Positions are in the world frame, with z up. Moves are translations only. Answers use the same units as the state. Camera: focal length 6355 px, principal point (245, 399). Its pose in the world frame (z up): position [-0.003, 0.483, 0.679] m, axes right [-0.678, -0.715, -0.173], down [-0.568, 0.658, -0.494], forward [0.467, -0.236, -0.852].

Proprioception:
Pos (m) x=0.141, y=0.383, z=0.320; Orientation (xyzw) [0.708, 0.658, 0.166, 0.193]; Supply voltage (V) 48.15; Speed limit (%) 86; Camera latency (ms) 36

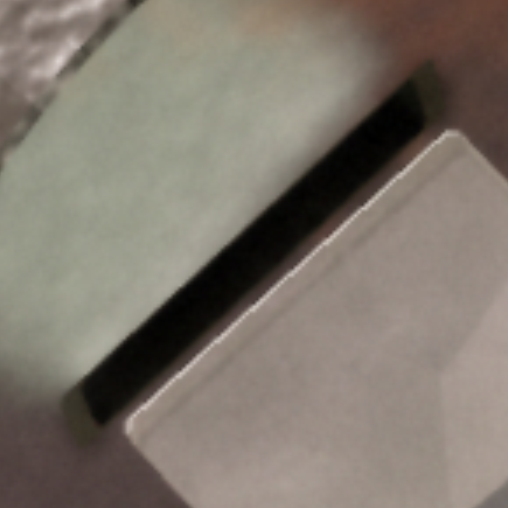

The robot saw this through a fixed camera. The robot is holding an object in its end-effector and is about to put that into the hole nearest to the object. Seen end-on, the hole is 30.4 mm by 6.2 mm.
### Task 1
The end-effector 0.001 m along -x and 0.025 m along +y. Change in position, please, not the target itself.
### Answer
x=-0.001, y=0.025, z=0.000
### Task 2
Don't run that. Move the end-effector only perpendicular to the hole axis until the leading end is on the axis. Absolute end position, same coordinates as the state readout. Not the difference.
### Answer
x=0.141, y=0.383, z=0.320
